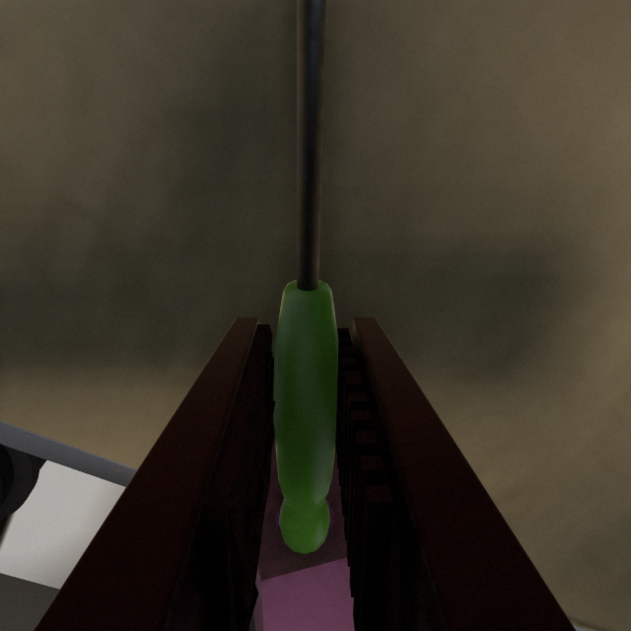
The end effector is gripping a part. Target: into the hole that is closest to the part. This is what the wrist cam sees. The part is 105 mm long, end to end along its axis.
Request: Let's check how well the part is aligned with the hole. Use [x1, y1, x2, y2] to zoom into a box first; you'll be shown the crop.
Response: [160, 380, 410, 630]
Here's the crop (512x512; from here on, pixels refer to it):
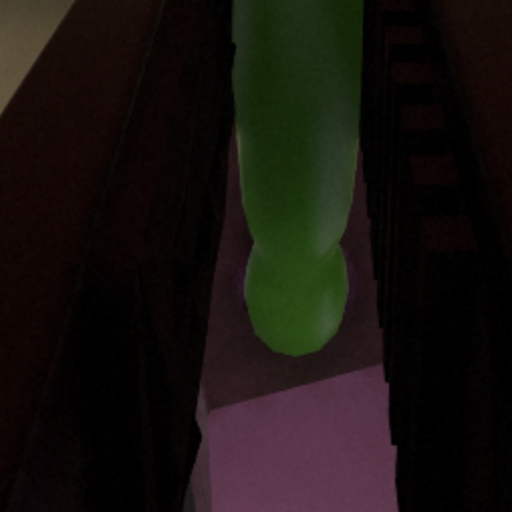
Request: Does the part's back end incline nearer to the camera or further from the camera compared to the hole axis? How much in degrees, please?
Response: 0 degrees
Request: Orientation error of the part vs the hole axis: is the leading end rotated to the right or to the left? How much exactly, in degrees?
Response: 1 degree right
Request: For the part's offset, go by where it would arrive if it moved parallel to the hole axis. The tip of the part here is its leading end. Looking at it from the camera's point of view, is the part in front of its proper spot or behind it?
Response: front
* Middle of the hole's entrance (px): [296, 278]
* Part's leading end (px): [295, 317]
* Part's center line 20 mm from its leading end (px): [298, 174]
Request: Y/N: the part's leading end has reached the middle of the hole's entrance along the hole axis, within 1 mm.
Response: Yes
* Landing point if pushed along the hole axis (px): [295, 319]
